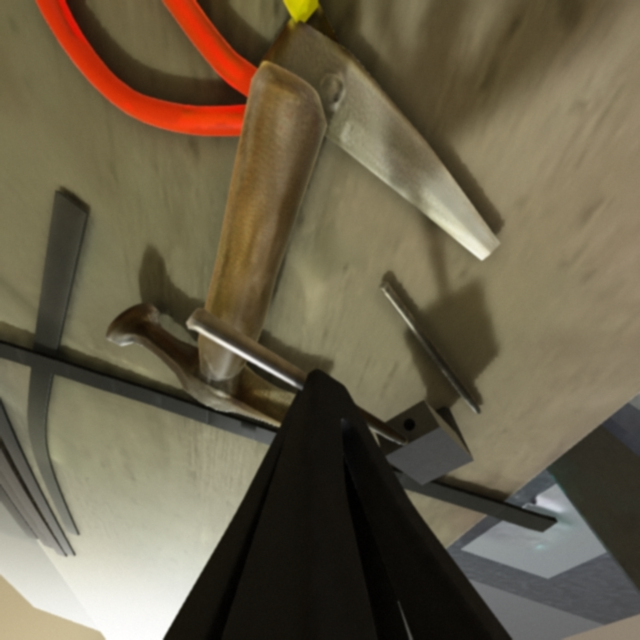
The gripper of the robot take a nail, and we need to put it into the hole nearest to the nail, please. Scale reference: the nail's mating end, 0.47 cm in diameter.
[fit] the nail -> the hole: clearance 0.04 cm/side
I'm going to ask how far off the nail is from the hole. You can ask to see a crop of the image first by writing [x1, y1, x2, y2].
[350, 390, 450, 490]
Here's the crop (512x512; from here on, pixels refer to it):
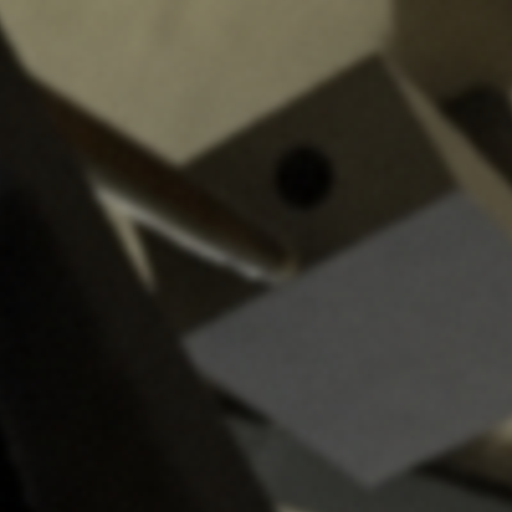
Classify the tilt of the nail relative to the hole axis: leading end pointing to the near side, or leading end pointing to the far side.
far side
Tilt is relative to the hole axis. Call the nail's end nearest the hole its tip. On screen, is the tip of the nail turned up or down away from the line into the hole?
up
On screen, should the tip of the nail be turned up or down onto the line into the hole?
down
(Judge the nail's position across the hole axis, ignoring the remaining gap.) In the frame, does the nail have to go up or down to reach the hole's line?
It has to go up in the frame.
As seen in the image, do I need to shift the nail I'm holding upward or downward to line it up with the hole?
upward
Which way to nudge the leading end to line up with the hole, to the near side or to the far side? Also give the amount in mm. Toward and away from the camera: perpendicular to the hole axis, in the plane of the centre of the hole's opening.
far side, 3.1 mm
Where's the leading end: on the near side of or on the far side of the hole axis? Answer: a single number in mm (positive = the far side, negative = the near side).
-3.1
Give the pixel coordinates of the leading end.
(276, 260)
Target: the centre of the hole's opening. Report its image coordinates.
(303, 176)
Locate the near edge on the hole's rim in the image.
(327, 196)
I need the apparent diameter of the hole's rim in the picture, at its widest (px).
64 px
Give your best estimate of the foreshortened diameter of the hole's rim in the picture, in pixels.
59 px
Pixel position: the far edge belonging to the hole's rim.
(279, 158)
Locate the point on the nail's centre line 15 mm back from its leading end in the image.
(183, 205)
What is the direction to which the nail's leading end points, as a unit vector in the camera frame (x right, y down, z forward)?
[0.66, 0.55, 0.50]
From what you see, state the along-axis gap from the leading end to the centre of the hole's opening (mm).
1.0 mm
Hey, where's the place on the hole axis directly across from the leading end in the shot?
(297, 171)
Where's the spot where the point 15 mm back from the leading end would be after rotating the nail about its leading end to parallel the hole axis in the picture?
(179, 181)
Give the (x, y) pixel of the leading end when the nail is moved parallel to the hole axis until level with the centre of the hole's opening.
(282, 265)
